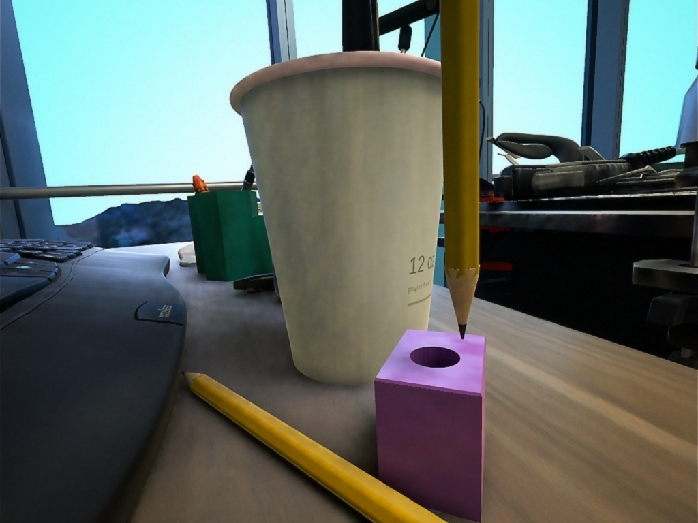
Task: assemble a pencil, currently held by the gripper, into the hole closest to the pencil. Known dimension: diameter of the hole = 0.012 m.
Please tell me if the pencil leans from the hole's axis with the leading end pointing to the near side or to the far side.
Far side
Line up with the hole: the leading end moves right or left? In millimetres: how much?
Left, 6.4 mm
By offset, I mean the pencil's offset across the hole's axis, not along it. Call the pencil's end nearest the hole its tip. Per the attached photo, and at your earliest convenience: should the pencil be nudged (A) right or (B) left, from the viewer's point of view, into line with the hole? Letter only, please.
B
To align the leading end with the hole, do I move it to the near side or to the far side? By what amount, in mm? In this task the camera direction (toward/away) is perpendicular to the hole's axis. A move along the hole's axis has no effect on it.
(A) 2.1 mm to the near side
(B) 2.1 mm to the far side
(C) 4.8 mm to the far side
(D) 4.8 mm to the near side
B
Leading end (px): (462, 338)
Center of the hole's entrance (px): (434, 356)
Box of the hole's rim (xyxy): [409, 346, 460, 367]
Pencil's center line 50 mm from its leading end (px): (460, 106)
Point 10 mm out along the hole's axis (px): (433, 317)
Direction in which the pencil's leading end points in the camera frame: [0.08, 0.97, 0.22]
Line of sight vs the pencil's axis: 64 deg
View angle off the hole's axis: 65 deg
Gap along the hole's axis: 5.7 mm
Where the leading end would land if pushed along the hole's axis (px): (462, 362)
